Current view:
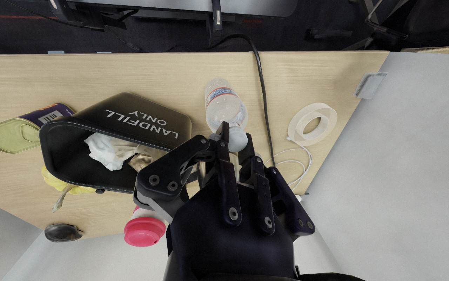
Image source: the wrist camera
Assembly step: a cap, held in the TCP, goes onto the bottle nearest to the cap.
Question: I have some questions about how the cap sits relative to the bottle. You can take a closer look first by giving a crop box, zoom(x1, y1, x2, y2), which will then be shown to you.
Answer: zoom(190, 80, 290, 180)
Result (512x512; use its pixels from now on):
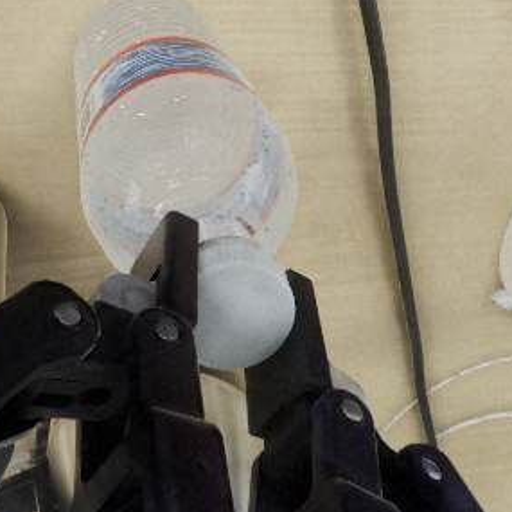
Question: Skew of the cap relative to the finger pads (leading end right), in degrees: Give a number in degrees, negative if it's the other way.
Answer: 0
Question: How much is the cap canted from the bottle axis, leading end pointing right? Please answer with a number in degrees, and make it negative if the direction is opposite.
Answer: 0
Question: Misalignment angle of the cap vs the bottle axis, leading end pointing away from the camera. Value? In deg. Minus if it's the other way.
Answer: 8
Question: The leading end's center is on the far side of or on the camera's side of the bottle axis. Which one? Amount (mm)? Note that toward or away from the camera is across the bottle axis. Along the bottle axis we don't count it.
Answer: Camera's side, 1.7 mm
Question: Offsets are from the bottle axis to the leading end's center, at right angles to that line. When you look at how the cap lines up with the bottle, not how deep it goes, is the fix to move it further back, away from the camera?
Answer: Yes
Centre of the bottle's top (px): (218, 273)
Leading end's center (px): (225, 293)
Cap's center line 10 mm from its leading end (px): (232, 314)
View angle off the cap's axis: 29°
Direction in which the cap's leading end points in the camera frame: [-0.09, -0.47, 0.88]
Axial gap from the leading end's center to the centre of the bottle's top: 10.9 mm
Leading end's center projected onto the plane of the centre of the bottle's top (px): (216, 268)
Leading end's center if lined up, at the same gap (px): (227, 299)
